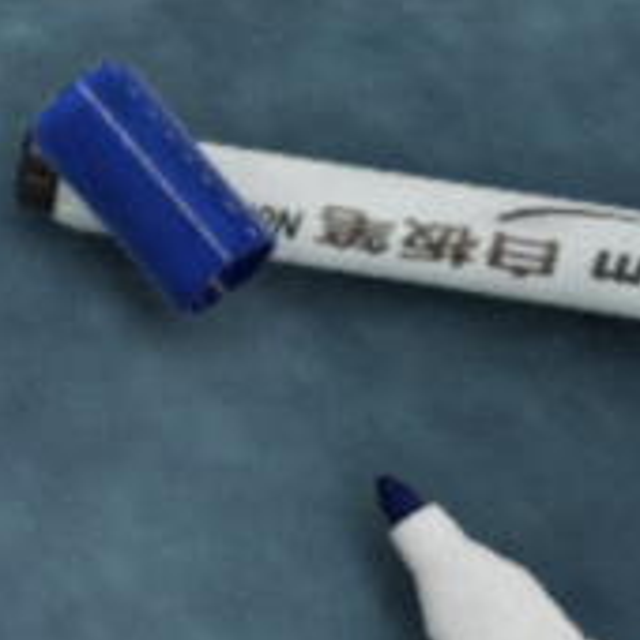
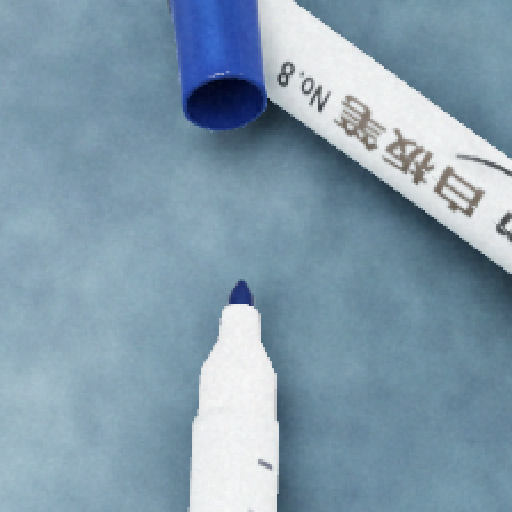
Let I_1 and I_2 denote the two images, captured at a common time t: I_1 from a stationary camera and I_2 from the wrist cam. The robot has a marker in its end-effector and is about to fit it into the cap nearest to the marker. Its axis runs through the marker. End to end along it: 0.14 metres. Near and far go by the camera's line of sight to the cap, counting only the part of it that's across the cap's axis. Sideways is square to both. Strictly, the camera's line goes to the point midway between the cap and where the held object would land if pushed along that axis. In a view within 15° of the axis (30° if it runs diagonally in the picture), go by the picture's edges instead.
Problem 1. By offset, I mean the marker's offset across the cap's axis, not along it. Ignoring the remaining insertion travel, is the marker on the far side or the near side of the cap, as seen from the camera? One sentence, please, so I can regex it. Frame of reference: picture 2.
It is on the far side.

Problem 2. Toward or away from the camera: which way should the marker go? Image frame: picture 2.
Toward the camera

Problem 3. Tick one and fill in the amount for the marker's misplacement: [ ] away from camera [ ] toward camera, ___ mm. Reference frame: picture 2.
Away from camera, 3 mm

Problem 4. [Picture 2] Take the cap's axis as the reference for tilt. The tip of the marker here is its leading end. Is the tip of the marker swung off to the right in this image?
Yes.

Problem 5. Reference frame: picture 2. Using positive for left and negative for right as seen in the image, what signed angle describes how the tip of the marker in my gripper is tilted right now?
-7.6°

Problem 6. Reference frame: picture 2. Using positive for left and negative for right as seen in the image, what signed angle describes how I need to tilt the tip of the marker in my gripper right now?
7.6°

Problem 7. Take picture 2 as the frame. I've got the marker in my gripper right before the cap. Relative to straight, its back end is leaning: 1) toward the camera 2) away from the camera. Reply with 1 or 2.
1

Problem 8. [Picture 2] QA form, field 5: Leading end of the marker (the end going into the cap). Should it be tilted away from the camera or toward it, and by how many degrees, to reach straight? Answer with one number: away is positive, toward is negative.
-7.7°

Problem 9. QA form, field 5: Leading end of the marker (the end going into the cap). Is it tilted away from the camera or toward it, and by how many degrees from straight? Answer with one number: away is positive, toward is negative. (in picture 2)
7.7°
